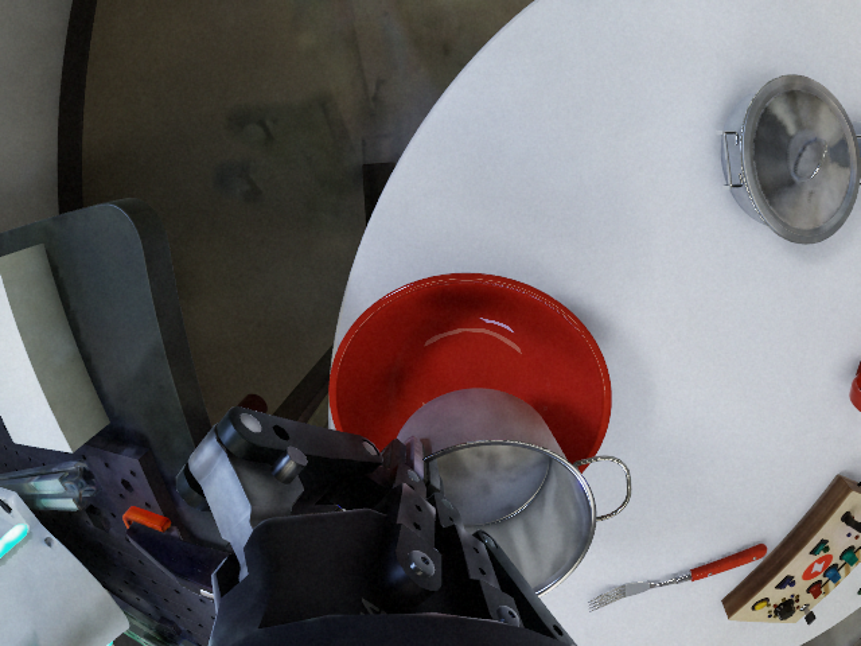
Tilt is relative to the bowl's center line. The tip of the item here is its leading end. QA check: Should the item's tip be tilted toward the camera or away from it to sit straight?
The tip should be tilted 10.0° toward the camera.
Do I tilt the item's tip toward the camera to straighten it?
Yes.
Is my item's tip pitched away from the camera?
Yes.
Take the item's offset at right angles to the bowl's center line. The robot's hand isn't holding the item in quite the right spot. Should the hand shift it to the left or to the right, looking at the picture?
It should shift it to the left.
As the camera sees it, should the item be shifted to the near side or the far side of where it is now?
the near side
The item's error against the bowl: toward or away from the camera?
Away
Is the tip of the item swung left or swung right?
It's swung left.
